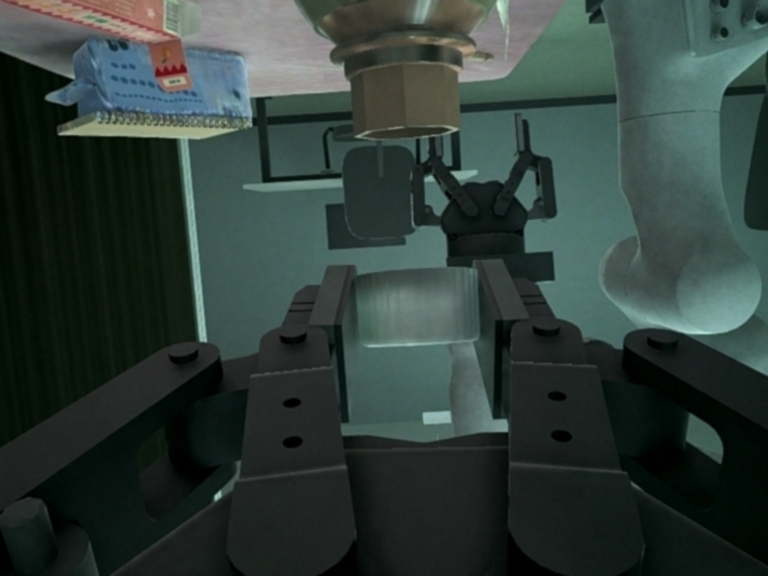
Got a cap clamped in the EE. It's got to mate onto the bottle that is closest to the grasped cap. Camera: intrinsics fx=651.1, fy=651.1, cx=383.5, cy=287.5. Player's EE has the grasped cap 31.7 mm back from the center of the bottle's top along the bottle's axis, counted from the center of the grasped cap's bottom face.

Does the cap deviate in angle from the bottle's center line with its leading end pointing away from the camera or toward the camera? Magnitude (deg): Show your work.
If it were straight, the cap would be seen about 95° from end-on
It's seen about 86° from end-on
Its tail end leans 95 - 86 = 9° toward the camera, so its leading end points away from the camera
So: away, 9°

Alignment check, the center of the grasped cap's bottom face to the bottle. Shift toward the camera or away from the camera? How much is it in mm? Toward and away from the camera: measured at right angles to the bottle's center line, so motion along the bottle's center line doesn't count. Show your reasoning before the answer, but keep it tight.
Leading end at x=416, y=273, bottle at x=407, y=133
Gap along the axis ≈ 31.7 mm
Pushed straight on, it lands at x=408, y=135
Its miss has a component of 2.6 px away from the camera
Scale that way ≈ 0.52 px/mm
Offset = 2.6 / 0.52 = 5.0 mm
So: toward, 5.0 mm

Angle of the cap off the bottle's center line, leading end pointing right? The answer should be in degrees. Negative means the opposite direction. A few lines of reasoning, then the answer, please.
Leading end at x=416, y=273
10 mm back along its center line: x=418, y=315
If it were straight, that would be at x=418, y=315
The difference has a component of 0.0 px right
At about 4.26 px/mm, that's 0.0 / 4.26 = 0.0 mm
Its tail end leans asin(0.0 / 10) = 0° that way
So: 0

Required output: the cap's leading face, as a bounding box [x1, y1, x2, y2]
[355, 266, 477, 278]

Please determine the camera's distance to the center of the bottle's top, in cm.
14.8 cm

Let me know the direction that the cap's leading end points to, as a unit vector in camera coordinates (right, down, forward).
[-0.05, -1.00, 0.06]
